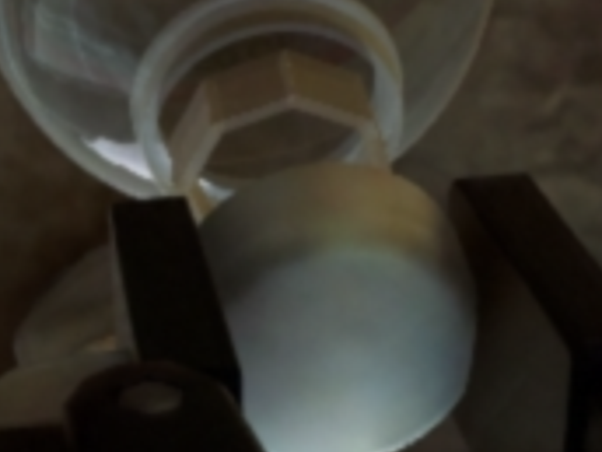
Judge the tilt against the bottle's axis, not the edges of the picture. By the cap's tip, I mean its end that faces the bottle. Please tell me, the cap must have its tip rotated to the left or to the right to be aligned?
To the right.

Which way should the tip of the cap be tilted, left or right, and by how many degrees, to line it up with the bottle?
Right, 3 degrees

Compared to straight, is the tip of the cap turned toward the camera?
No

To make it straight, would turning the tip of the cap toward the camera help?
Yes

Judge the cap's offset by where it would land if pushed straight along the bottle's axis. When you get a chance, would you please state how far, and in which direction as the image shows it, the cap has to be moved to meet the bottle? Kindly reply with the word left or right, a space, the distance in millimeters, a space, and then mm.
left 0.7 mm

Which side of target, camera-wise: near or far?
Near.

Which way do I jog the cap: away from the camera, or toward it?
away
